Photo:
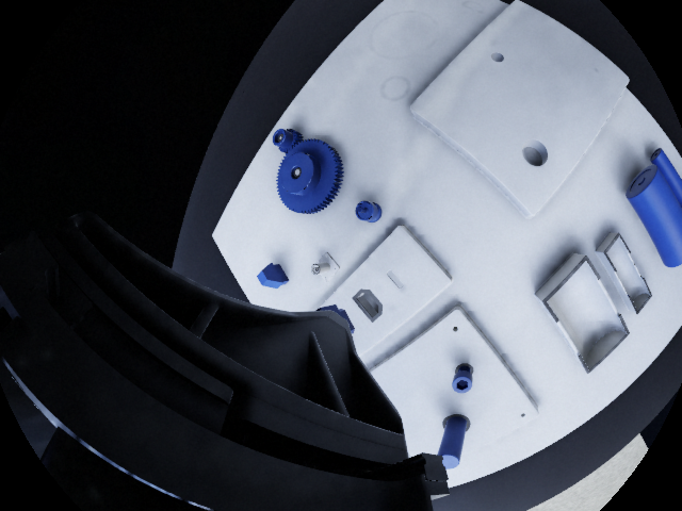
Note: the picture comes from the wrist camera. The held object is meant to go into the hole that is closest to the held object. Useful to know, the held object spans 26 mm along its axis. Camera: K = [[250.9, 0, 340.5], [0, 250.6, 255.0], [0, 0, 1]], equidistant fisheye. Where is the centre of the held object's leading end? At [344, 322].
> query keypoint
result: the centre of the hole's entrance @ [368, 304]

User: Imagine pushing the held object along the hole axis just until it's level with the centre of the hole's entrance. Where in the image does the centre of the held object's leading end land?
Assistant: [368, 307]
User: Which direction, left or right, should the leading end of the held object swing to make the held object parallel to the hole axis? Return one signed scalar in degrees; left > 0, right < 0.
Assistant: -1
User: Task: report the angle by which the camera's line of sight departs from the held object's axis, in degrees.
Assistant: 29
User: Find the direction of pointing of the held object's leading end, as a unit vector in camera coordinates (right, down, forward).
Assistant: [0.47, 0.06, 0.88]
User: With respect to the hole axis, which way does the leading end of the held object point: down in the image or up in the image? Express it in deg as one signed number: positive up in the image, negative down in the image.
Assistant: -8
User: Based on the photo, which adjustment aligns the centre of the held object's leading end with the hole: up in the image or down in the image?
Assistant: up
